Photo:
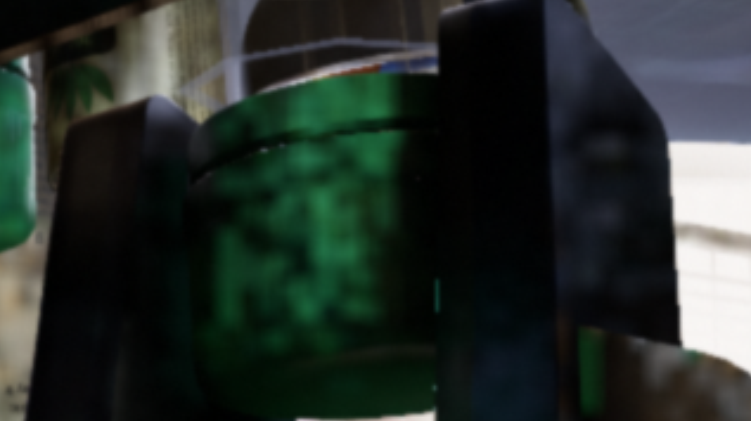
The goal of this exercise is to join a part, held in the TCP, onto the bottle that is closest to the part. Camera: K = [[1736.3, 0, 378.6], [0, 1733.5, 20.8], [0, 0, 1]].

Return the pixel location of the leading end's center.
(364, 138)
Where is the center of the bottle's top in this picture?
(323, 81)
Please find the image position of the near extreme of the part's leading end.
(360, 71)
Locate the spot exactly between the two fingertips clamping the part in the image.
(367, 112)
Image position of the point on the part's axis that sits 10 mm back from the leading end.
(375, 275)
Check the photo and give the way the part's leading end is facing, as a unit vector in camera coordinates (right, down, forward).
[-0.08, -0.91, 0.40]
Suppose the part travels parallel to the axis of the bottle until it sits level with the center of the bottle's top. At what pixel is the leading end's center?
(358, 84)
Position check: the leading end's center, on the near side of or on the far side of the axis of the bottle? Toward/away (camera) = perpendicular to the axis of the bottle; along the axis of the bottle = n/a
Far side
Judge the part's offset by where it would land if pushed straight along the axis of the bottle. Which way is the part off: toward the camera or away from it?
Away from the camera, 1.7 mm.
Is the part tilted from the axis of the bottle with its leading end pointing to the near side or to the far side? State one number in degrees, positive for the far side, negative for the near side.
7.1
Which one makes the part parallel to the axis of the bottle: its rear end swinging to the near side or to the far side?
Far side
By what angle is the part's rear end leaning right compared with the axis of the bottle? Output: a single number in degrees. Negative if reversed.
-1.0
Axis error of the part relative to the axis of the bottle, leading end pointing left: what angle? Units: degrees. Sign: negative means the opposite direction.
-1.0
